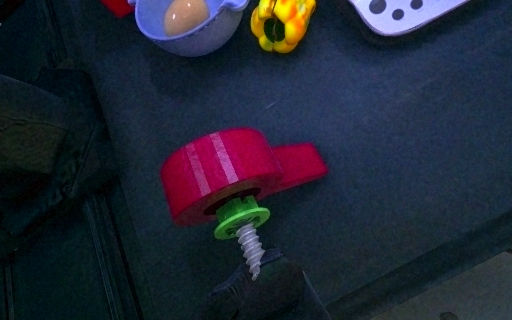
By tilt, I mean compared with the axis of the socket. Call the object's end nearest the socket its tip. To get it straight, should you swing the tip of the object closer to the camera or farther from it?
closer
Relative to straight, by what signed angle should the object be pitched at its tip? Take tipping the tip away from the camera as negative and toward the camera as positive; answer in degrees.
+10°
